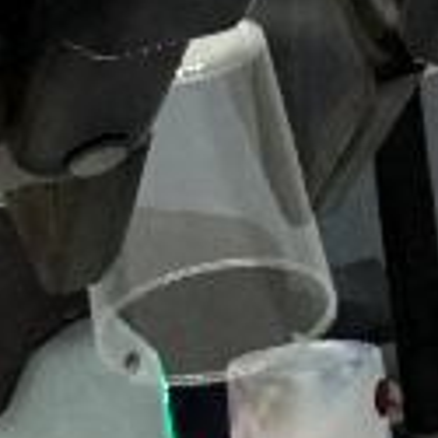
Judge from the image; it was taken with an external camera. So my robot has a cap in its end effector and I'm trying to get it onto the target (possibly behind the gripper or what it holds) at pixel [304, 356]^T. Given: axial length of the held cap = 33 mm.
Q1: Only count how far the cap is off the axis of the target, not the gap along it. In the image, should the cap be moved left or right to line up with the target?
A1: Right
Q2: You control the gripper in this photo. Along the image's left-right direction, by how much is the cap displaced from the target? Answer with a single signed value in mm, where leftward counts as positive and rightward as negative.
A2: +9.3 mm
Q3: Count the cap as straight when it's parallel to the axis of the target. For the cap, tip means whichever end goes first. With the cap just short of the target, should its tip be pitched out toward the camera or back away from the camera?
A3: Out toward the camera
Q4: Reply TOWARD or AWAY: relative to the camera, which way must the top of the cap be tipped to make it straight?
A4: AWAY
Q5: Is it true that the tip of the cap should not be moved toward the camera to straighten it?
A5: No
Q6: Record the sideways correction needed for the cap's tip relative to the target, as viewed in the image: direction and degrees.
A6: Left, 4°
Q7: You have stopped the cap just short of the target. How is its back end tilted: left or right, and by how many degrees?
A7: Left, 4°
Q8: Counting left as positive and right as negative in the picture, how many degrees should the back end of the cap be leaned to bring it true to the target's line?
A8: -4°
